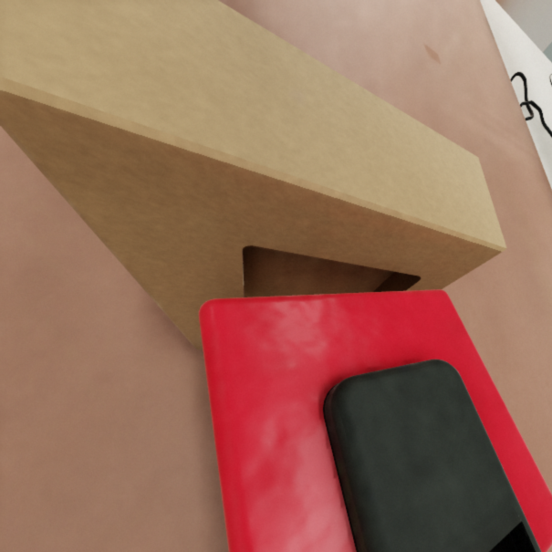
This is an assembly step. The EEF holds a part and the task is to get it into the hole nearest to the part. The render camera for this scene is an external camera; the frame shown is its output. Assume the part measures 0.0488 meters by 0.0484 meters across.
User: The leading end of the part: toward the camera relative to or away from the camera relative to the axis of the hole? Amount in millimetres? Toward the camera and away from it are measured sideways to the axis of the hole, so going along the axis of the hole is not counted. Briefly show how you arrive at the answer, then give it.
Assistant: Leading end at (322, 342), hole at (321, 305)
Gap along the axis ≈ 18.7 mm
Pushed straight in, it lands at (316, 281)
Its miss has a component of 23.2 px toward the camera
Scale that way ≈ 1.44 px/mm
Offset = 23.2 / 1.44 = 16.1 mm
=> toward, 16.1 mm

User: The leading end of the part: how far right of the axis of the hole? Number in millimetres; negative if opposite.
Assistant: -0.9

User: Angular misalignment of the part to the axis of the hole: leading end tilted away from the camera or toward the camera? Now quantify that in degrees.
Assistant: away, 6°

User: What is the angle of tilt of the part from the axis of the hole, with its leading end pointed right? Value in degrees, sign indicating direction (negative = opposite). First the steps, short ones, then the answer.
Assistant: Leading end at (322, 342)
10 mm back along its center line: (332, 377)
If it were straight, that would be at (325, 379)
The difference has a component of 7.1 px right
At about 3.8 px/mm, that's 7.1 / 3.8 = 1.9 mm
Its rear end leans asin(1.9 / 10) = 11° that way, so its leading end points left
=> -11

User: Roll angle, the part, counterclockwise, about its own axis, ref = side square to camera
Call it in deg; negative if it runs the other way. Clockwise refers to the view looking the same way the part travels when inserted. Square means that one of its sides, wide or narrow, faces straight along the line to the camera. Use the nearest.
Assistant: -21

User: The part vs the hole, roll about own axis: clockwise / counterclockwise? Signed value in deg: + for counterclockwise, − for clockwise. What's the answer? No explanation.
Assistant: +1

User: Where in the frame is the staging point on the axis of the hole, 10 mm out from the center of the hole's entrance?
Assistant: (324, 330)

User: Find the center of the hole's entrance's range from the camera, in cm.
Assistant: 8.1 cm
